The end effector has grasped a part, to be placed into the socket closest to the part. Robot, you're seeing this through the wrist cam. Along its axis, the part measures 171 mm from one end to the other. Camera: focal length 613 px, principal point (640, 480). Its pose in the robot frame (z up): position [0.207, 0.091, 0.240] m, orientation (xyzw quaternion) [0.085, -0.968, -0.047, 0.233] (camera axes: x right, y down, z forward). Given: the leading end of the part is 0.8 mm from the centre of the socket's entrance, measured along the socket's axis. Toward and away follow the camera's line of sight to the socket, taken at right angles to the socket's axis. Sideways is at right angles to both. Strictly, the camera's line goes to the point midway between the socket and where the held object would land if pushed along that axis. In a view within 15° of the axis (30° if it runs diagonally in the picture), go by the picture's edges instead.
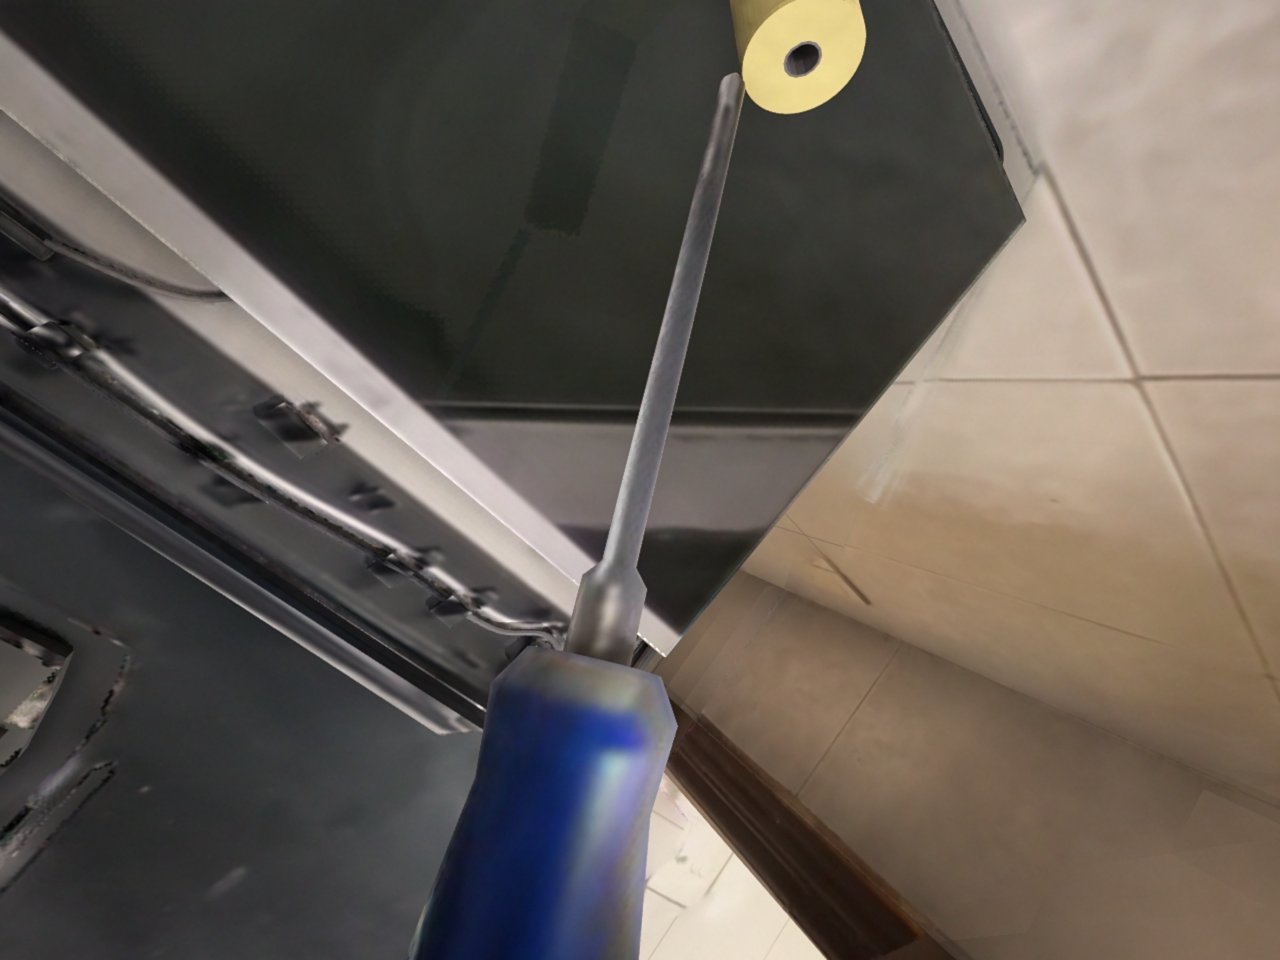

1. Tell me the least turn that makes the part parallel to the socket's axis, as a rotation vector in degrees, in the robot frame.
[6, -6, 12]
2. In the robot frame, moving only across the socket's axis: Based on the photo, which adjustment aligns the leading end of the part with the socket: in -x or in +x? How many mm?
-x, 8 mm
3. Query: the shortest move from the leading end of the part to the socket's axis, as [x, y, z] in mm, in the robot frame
[-8.1, -2.7, 4.9]
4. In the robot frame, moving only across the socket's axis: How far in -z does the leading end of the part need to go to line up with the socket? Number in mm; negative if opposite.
-5
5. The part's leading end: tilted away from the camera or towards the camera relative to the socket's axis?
away
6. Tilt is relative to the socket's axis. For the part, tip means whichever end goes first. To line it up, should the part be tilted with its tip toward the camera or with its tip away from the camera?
Tilt it 6° with its tip toward the camera.
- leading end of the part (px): (735, 72)
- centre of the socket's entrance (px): (802, 59)
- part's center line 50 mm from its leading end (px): (672, 360)
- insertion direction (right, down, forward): [-0.06, -0.94, 0.34]
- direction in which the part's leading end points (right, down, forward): [0.20, -0.92, 0.34]
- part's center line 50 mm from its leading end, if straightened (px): (780, 370)
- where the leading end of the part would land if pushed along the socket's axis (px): (735, 68)
